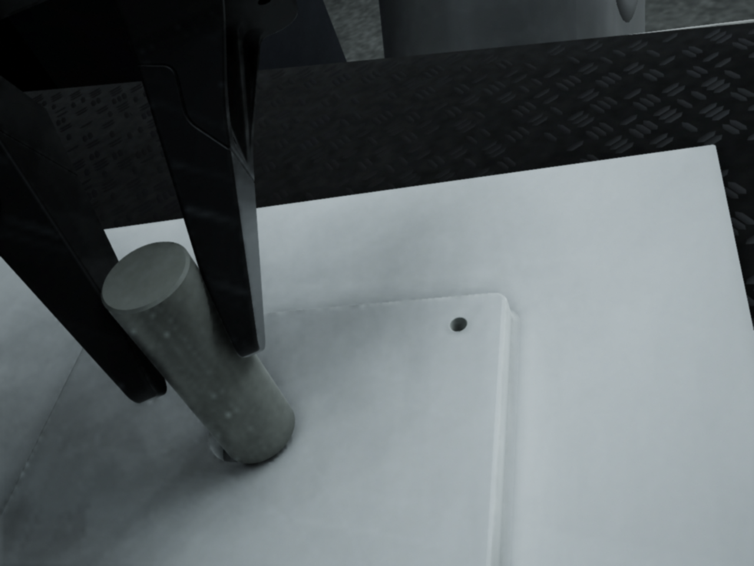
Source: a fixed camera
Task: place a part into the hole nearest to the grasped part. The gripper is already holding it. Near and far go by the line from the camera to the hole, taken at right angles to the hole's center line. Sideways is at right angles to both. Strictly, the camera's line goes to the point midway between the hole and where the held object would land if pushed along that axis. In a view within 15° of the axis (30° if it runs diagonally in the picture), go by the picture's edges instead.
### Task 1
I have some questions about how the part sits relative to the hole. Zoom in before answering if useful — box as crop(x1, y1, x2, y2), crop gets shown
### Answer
crop(100, 200, 410, 510)
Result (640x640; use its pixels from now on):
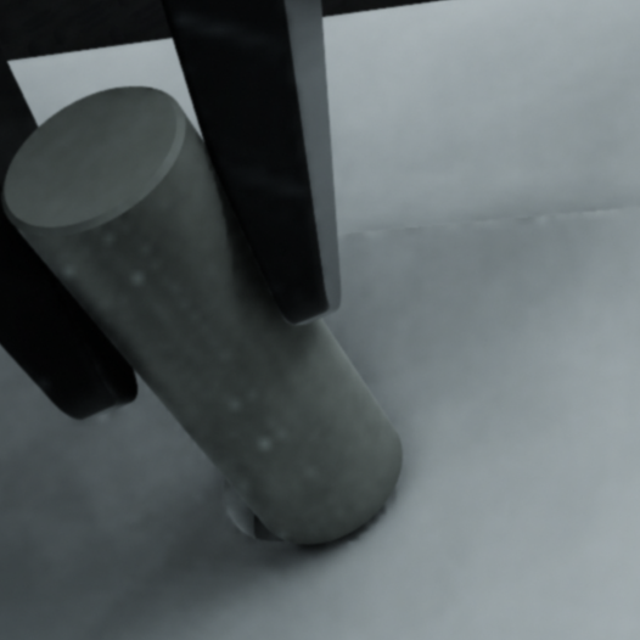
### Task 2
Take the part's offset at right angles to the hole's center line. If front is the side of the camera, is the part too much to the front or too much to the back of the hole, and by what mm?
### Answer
Too much to the front, 4.5 mm.
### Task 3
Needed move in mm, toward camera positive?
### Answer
-4.5 mm
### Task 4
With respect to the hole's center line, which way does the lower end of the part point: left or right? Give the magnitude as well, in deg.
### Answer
left, 1 degree
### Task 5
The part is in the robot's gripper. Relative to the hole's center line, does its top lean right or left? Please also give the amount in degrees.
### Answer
right, 1 degree
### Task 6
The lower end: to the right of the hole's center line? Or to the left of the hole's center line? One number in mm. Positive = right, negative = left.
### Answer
1.8
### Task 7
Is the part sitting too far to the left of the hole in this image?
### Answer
No
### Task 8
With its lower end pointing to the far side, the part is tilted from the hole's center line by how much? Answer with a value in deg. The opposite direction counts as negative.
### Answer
1
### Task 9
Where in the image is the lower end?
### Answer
[330, 475]
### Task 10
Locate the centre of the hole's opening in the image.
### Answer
[299, 465]
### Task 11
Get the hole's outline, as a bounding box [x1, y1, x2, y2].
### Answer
[224, 396, 376, 540]
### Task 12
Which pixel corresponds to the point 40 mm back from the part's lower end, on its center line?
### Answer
[145, 229]
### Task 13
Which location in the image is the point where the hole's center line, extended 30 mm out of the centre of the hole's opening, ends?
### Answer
[160, 291]
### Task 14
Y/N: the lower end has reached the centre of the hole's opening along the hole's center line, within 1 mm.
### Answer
yes
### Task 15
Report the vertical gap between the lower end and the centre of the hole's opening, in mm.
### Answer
0.8 mm
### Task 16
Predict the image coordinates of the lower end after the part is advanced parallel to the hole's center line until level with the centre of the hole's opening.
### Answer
[333, 479]
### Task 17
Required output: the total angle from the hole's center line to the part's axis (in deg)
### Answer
1 degree
